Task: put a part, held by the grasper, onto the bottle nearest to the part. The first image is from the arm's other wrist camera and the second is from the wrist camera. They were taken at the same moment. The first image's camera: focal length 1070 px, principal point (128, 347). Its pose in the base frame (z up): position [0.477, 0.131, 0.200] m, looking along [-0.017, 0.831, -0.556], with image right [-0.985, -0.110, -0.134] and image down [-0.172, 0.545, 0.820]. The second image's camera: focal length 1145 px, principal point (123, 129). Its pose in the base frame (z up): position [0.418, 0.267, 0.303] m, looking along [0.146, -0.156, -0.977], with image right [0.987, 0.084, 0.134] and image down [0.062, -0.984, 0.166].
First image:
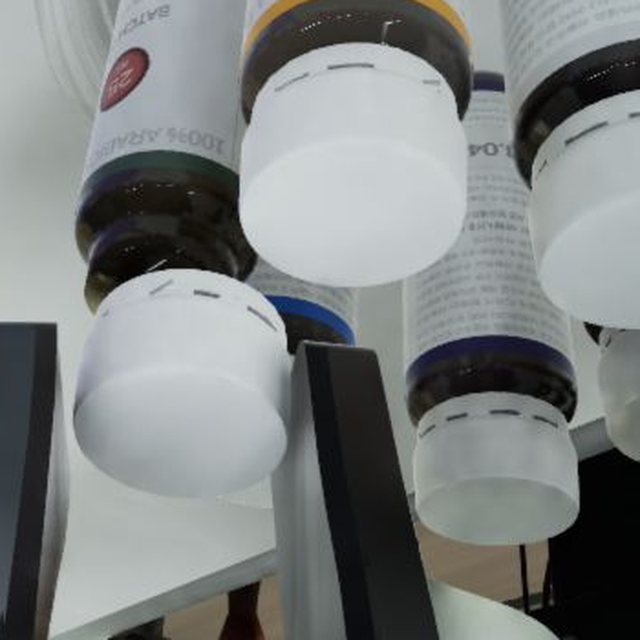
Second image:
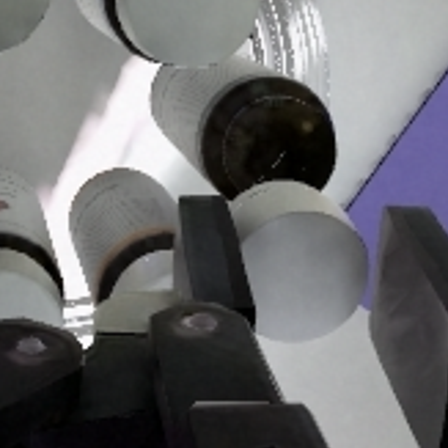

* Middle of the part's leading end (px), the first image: (188, 338)
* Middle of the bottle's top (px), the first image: (157, 302)
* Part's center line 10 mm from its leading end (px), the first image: (181, 411)
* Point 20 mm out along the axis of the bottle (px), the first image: (136, 445)
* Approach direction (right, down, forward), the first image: [0.13, -0.82, 0.56]
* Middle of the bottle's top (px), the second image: (283, 155)
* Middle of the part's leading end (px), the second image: (277, 242)
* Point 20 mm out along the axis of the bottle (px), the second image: (320, 180)
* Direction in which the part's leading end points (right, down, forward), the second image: [-0.11, -0.30, 0.95]
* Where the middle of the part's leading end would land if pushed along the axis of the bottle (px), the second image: (257, 222)
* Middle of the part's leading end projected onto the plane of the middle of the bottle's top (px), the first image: (200, 247)

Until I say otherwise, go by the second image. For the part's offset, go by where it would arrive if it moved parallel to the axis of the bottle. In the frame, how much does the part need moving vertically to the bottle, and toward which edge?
11.3 mm, toward the top edge

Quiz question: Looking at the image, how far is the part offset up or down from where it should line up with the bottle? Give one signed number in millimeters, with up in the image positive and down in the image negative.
-11.3 mm

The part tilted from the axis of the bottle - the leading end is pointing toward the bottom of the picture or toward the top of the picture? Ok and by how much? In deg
Up, 7.7°

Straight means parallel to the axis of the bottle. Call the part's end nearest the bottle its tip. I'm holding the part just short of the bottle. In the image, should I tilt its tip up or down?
Down

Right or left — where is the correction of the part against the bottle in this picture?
Right

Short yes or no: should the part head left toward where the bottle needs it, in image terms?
No

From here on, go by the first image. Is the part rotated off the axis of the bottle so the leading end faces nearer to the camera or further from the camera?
Further

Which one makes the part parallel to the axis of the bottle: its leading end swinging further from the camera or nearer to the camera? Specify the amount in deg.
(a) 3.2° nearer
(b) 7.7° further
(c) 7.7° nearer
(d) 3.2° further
c

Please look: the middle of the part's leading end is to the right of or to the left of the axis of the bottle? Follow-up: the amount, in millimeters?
Right, 4.0 mm

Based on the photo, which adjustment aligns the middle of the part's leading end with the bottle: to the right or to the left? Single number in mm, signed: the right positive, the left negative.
-4.0
